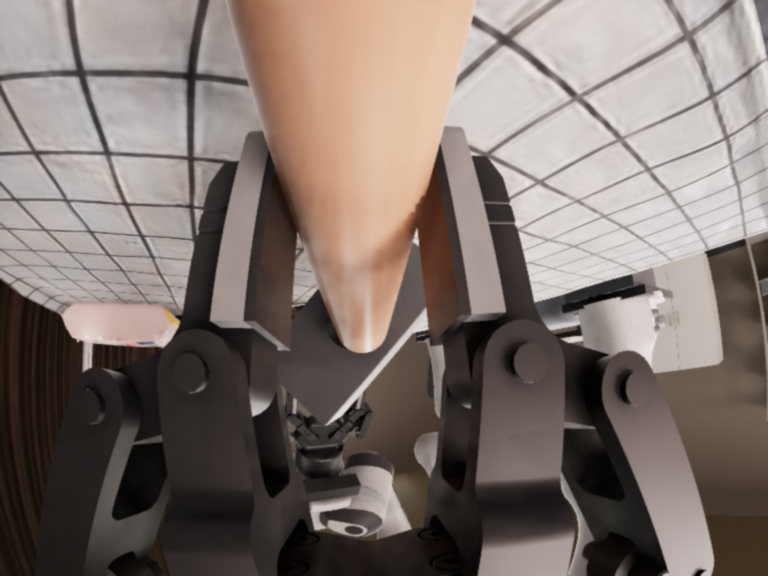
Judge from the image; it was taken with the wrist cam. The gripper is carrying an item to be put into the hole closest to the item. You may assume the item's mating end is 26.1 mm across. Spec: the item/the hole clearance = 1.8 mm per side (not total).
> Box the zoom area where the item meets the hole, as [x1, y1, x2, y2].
[270, 250, 440, 420]
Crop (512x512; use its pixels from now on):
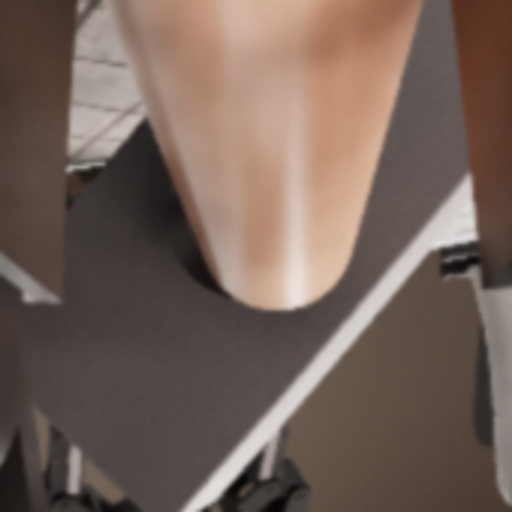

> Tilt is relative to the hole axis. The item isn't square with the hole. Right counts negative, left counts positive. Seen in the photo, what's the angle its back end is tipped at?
-9°

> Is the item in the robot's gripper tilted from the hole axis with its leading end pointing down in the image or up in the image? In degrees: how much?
6 deg down

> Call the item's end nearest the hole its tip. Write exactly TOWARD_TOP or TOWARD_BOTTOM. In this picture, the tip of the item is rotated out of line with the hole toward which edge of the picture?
TOWARD_BOTTOM

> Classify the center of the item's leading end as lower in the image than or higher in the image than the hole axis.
Lower

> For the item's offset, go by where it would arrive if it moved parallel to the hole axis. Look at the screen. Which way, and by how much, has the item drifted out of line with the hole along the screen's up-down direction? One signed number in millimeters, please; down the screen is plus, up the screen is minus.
+4 mm
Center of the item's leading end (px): (277, 235)
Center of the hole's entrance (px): (247, 214)
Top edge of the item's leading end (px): (278, 163)
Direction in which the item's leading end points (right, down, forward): [-0.05, 0.33, 0.94]

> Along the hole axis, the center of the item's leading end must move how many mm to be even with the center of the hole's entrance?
Hard to tell from nearly end-on: roughly 0 to 10 mm. A side view would help.
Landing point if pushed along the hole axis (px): (280, 237)
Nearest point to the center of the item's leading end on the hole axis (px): (244, 212)
